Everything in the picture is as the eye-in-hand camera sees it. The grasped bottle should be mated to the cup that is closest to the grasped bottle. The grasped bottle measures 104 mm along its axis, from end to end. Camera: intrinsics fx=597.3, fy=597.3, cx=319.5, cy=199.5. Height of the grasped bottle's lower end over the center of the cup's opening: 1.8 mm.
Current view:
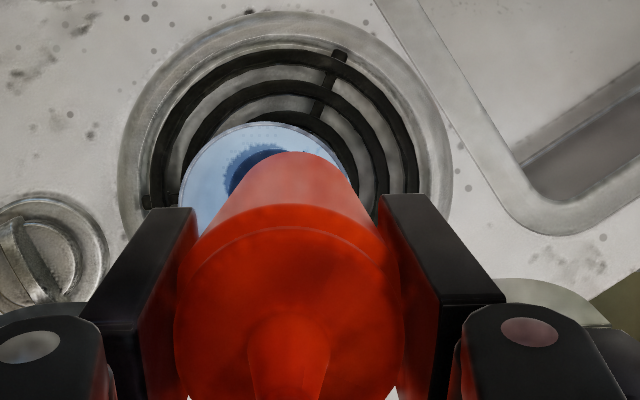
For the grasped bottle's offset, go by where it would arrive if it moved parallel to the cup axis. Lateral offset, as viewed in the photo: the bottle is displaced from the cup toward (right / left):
Right

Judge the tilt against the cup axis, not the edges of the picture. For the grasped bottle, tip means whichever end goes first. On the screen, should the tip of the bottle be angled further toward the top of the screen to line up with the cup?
No

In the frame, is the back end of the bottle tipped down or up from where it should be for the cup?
down

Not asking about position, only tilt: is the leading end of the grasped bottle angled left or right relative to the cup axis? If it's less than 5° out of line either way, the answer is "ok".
ok
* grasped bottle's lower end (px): (294,212)
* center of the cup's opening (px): (266,210)
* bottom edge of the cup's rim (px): (267,293)
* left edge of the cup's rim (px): (181,210)
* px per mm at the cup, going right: 3.7
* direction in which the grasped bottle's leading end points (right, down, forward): [-0.03, -0.17, 0.98]
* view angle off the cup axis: 7°
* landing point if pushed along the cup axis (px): (295,211)
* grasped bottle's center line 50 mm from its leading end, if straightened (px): (291,243)
